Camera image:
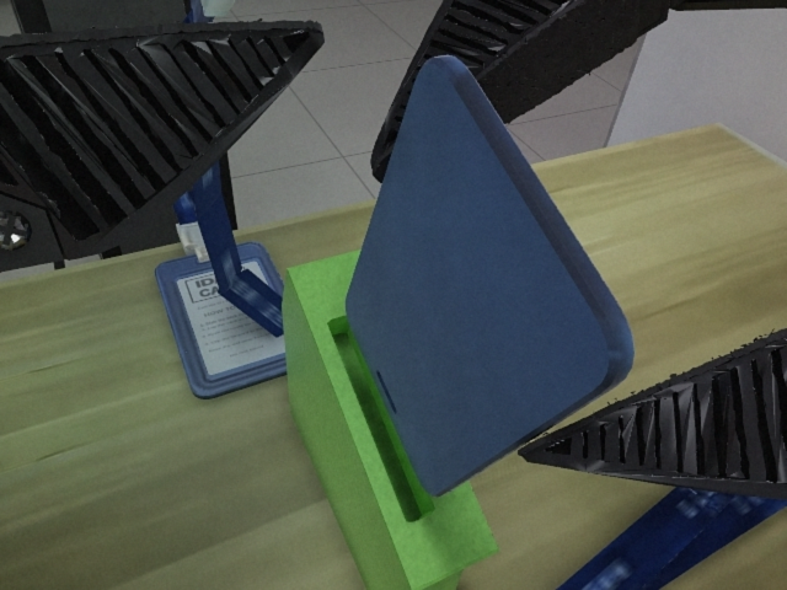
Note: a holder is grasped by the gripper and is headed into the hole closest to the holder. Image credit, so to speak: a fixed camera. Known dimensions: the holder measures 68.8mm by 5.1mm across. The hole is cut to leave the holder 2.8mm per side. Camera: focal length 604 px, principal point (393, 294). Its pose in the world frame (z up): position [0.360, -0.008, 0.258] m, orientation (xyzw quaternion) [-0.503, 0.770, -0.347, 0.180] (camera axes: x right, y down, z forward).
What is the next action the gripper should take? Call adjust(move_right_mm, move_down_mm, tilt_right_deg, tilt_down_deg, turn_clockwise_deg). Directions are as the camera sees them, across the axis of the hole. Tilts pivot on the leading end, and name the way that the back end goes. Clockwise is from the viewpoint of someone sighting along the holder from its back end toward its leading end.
adjust(-0.2, 0.2, 0, 1, 1)
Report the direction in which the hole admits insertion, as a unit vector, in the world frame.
[0.35, 0.00, -0.94]
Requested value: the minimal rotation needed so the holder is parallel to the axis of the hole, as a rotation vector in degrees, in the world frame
[0, -1, 0]
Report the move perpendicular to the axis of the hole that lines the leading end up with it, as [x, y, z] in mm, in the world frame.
[-0.1, 0.2, 0.0]
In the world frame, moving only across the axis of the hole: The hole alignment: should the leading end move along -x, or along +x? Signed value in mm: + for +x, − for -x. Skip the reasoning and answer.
0
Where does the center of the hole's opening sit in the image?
(378, 411)
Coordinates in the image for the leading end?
(388, 397)
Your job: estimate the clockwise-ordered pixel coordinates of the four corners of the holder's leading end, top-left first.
(345, 319), (359, 314), (435, 483), (421, 490)
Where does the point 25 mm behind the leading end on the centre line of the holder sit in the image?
(406, 369)
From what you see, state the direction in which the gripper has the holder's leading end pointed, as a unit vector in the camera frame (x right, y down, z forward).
[-0.21, 0.47, 0.86]
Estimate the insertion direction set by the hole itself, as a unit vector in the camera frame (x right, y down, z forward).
[-0.22, 0.45, 0.87]
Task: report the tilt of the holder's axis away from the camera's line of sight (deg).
22
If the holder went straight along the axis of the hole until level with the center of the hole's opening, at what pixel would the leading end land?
(378, 410)
